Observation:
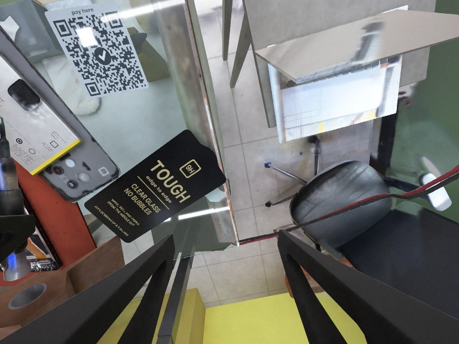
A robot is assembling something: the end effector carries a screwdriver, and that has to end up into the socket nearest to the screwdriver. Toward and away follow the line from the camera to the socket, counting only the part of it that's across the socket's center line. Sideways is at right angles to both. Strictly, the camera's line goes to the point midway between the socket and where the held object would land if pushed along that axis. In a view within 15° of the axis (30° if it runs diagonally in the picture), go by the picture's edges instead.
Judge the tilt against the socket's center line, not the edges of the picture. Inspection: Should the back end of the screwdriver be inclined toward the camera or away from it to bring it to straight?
The back end should be inclined 4° toward the camera.
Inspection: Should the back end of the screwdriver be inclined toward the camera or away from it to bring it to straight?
The back end should be inclined 4° toward the camera.
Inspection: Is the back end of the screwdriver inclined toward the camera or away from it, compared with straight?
The back end is inclined 4° away from the camera.
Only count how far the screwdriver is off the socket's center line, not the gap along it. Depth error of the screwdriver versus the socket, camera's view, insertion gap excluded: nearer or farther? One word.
farther
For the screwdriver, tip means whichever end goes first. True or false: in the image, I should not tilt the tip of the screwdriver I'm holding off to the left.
True
